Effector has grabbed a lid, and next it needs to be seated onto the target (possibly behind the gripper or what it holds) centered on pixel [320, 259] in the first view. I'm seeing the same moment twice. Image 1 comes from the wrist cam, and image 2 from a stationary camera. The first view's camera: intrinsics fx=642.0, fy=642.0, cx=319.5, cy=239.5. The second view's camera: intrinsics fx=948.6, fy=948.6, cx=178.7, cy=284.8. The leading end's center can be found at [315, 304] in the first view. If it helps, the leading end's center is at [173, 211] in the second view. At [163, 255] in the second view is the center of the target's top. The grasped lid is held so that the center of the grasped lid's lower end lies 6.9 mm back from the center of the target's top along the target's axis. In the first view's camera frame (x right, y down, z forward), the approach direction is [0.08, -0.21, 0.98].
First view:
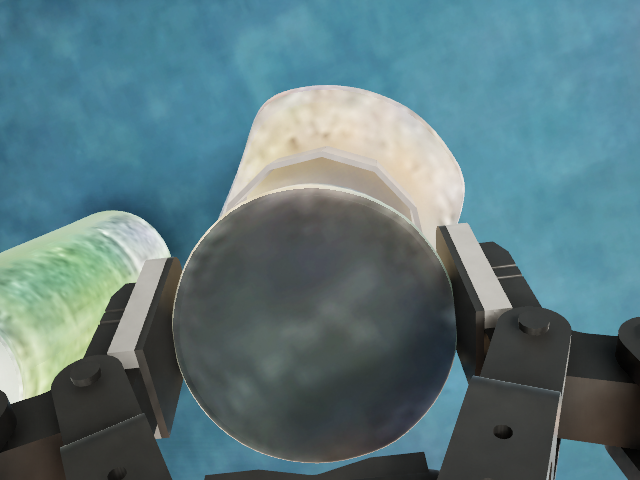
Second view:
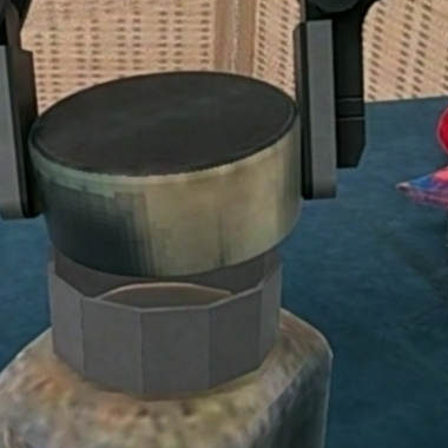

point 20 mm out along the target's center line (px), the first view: [314, 279]
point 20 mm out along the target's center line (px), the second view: [162, 174]
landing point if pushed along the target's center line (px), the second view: [173, 237]
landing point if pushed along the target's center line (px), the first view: [317, 296]

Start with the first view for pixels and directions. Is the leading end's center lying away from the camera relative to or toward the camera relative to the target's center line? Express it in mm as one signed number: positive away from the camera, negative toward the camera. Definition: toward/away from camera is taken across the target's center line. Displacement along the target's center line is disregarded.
9.9

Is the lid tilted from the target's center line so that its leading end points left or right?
left

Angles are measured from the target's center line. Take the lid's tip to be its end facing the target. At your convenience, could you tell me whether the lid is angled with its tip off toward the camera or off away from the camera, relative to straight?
Away

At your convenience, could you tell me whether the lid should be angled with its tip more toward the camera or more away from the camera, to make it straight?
Toward

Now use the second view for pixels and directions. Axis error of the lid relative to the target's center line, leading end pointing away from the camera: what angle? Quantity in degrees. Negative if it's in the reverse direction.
5
